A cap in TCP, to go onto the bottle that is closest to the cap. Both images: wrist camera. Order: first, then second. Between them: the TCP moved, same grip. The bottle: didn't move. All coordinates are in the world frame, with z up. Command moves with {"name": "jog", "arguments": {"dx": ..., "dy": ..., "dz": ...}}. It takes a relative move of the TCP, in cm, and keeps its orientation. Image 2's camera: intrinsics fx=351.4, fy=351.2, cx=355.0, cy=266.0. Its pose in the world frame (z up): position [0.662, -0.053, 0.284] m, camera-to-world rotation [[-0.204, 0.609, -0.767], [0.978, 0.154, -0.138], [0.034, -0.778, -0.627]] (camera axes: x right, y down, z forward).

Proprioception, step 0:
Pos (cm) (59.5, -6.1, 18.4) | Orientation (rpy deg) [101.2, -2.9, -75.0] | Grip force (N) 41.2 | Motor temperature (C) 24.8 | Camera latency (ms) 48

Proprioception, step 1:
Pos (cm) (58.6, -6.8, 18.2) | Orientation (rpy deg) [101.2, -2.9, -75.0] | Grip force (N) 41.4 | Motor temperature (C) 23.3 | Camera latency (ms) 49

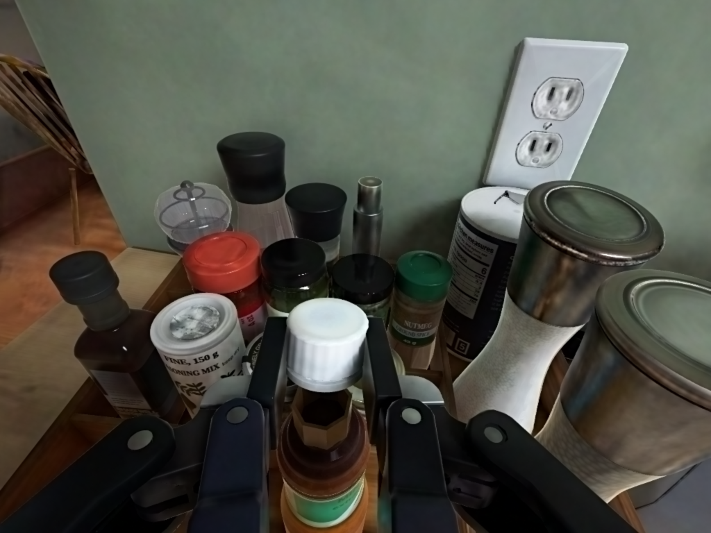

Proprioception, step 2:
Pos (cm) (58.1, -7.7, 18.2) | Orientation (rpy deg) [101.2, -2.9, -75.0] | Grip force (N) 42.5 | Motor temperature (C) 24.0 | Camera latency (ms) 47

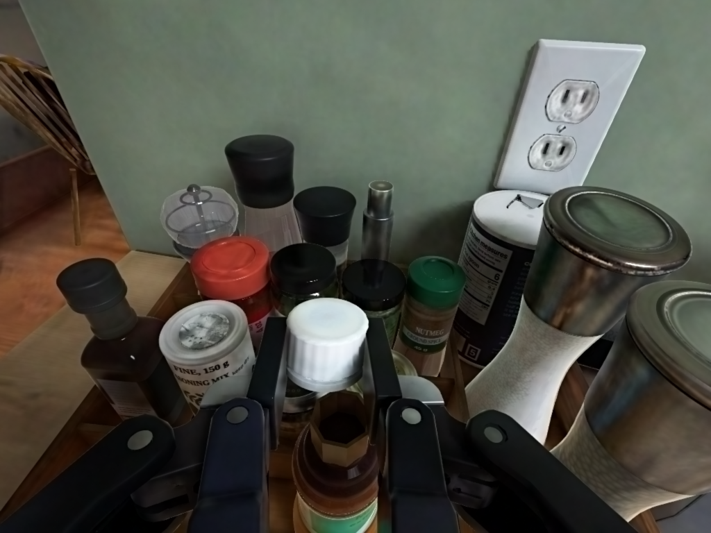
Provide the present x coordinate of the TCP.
58.1 cm
